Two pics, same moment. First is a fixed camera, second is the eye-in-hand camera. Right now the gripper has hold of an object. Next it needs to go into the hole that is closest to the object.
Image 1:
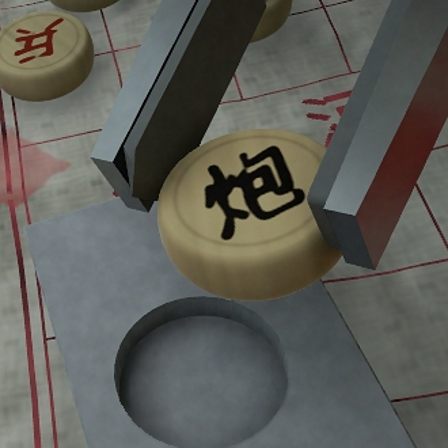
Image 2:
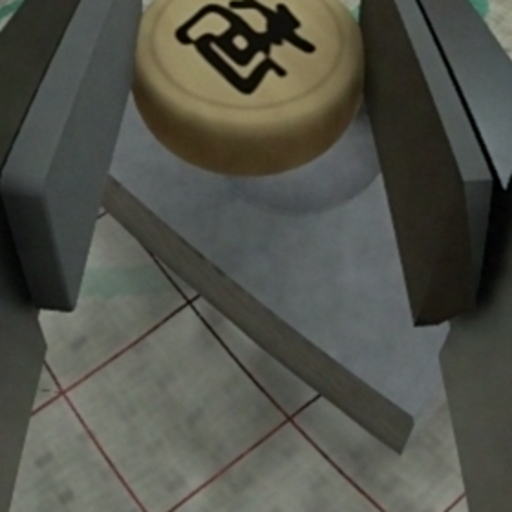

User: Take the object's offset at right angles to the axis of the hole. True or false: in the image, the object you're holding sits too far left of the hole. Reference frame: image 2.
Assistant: True

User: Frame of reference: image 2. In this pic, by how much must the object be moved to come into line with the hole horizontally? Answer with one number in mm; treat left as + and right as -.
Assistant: -6.8 mm

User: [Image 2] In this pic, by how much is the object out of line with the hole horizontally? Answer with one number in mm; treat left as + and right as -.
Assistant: +6.8 mm

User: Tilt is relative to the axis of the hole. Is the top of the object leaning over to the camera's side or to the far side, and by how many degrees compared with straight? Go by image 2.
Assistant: To the camera's side, 2 degrees.

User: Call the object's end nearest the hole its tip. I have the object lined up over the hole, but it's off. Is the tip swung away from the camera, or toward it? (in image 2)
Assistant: Away from the camera.

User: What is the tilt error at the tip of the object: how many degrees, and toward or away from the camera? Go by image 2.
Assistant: 2° away from the camera

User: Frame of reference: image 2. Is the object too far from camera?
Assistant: No

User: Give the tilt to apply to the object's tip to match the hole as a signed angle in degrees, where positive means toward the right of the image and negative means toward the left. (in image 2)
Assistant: +8°

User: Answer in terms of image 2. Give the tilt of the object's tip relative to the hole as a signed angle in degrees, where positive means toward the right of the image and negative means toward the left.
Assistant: -8°

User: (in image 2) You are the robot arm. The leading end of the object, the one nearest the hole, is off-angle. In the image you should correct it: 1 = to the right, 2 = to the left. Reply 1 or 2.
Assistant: 1
